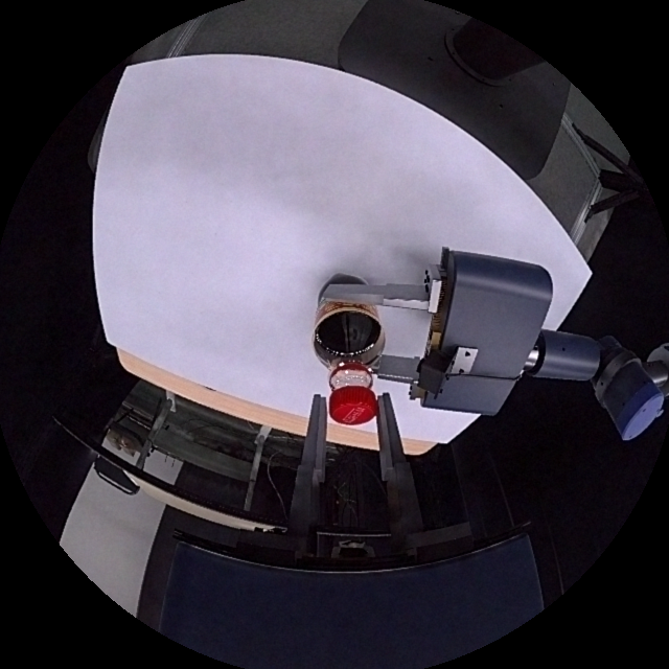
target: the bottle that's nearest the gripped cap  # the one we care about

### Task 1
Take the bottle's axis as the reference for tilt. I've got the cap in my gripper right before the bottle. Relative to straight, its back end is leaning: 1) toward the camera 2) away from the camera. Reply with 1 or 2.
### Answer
2
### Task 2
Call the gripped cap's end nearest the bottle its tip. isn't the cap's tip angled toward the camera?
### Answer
yes
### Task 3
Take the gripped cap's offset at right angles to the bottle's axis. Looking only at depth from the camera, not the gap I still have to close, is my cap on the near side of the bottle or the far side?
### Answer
It's on the near side.
